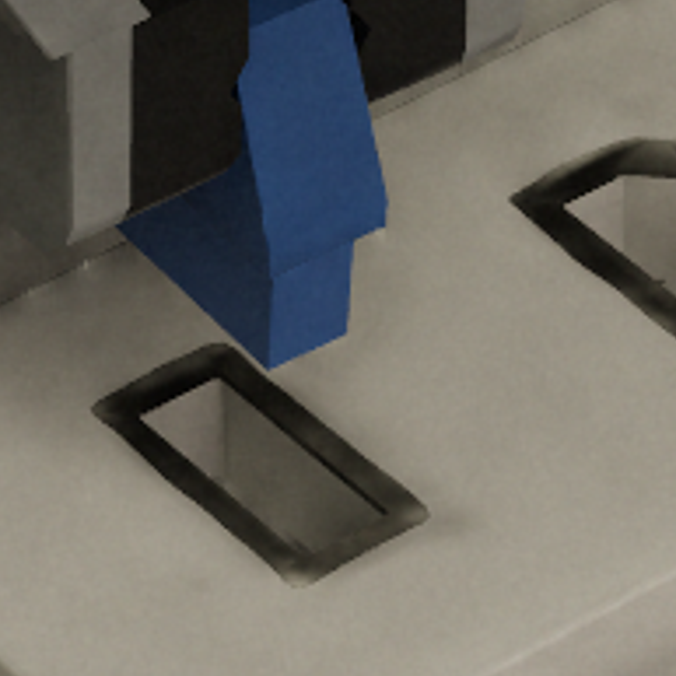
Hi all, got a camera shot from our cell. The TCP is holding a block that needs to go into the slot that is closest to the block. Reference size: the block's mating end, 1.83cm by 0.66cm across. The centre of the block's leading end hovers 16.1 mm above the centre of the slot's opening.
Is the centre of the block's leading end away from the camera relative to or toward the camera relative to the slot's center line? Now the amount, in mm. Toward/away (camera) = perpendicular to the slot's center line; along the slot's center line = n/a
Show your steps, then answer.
Leading end at (225, 275), slot at (260, 462)
Gap along the axis ≈ 16.1 mm
Pushed straight in, it lands at (229, 459)
Its miss has a component of 4.0 px away from the camera
Scale that way ≈ 9.79 px/mm
Offset = 4.0 / 9.79 = 0.4 mm
=> away, 0.4 mm
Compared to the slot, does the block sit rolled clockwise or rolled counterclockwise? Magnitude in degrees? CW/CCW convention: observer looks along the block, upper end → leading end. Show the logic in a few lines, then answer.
Across its leading end, its midline runs from (185, 293) to (265, 257)
Matched to the slot, that would run from (185, 294) to (265, 256)
So it's rolled about 1° clockwise
=> clockwise, 1°
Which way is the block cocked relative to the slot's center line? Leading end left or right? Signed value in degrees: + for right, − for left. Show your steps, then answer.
Leading end at (225, 275)
10 mm back along its center line: (232, 161)
If it were straight, that would be at (223, 158)
The difference has a component of 8.9 px right
At about 15.3 px/mm, that's 8.9 / 15.3 = 0.6 mm
Its upper end leans asin(0.6 / 10) = 3° that way, so its leading end points left
=> -3
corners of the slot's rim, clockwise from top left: (130, 412), (218, 367), (392, 513), (304, 559)
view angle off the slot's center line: 49°
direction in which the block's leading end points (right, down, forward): [-0.07, 0.77, 0.64]
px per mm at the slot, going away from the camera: 9.8
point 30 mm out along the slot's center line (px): (254, 115)
